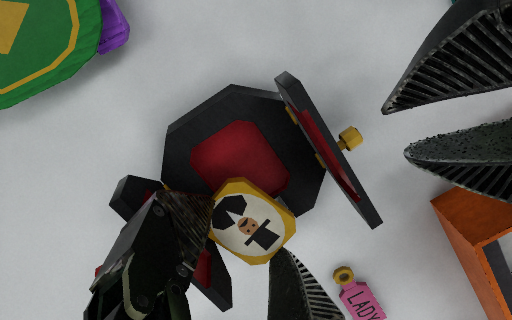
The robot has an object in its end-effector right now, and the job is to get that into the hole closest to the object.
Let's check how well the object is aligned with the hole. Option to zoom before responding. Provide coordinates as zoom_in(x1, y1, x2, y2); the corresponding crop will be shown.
zoom_in(140, 40, 420, 320)
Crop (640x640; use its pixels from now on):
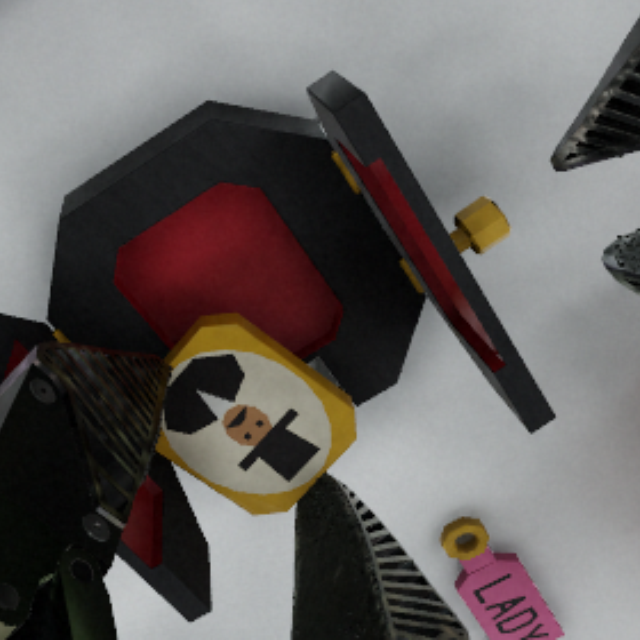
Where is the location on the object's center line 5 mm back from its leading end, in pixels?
[245, 420]
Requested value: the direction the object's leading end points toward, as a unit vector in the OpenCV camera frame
[-0.07, -0.34, 0.94]
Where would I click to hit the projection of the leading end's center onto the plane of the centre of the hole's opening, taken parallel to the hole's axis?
[243, 399]
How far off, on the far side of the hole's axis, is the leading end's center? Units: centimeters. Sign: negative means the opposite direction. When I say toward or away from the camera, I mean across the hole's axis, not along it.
2.9
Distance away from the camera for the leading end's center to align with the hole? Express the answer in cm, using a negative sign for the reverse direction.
-2.9
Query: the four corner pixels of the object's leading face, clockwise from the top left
[216, 296], [368, 408], [269, 512], [118, 411]
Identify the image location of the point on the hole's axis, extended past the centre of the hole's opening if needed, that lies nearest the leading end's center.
[233, 306]
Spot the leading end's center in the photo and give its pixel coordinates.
[244, 410]
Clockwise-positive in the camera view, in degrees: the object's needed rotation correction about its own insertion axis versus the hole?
17°
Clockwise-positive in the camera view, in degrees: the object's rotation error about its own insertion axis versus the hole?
-17°
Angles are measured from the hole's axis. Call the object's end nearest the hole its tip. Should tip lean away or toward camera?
toward
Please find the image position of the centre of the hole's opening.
[231, 297]
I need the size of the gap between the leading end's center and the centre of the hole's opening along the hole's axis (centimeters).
0.4 cm
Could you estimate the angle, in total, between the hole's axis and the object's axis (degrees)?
8 degrees
